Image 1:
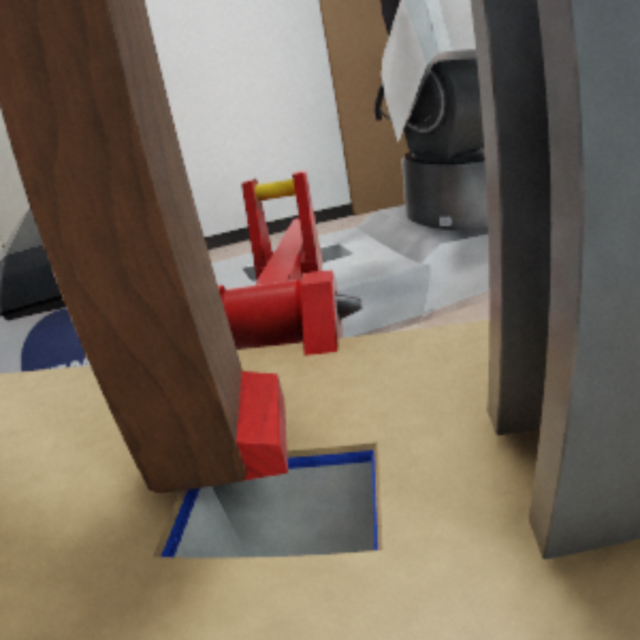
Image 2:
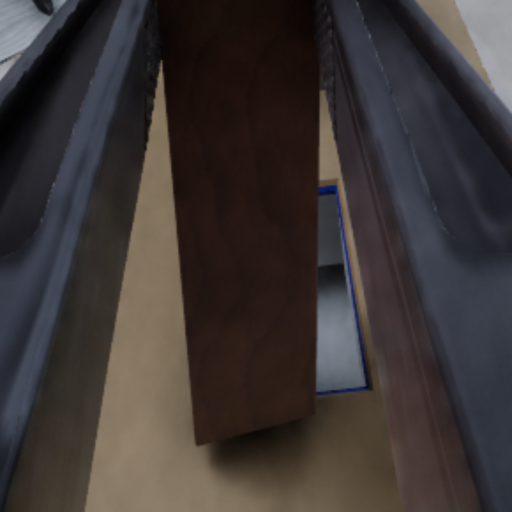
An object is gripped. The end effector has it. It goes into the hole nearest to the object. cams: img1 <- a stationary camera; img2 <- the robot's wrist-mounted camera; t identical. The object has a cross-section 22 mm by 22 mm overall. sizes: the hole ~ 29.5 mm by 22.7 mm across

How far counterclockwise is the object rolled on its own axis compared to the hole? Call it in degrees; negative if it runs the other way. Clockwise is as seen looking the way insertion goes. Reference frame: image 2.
+7
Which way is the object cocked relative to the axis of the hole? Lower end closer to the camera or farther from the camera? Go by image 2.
Farther
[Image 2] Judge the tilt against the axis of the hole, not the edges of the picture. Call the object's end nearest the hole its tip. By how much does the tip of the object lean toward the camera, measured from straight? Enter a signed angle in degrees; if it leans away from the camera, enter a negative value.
-3°
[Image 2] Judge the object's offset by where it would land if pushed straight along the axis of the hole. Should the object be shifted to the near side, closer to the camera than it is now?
No
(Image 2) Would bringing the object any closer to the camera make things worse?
Yes
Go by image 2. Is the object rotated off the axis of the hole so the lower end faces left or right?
Left
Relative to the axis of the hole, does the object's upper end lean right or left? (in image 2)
Right
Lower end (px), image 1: (223, 445)
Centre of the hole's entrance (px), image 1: (273, 498)
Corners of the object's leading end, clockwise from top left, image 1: (172, 418), (284, 397), (288, 477), (154, 498)
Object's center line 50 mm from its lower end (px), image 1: (128, 149)
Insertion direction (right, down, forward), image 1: [0.16, 0.93, 0.34]
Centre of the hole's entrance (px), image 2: (296, 277)
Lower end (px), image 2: (246, 341)
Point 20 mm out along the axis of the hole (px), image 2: (286, 211)
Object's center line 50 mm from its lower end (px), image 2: (239, 163)
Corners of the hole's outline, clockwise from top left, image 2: (239, 191), (337, 179), (371, 389), (243, 403)
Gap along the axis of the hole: 3 mm
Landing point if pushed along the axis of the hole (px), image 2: (248, 351)
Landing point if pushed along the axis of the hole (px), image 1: (228, 460)
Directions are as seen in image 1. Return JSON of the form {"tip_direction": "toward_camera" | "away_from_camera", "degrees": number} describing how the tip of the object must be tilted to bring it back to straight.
{"tip_direction": "toward_camera", "degrees": 5}
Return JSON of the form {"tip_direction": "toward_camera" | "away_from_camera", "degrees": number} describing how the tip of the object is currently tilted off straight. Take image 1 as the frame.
{"tip_direction": "away_from_camera", "degrees": 5}
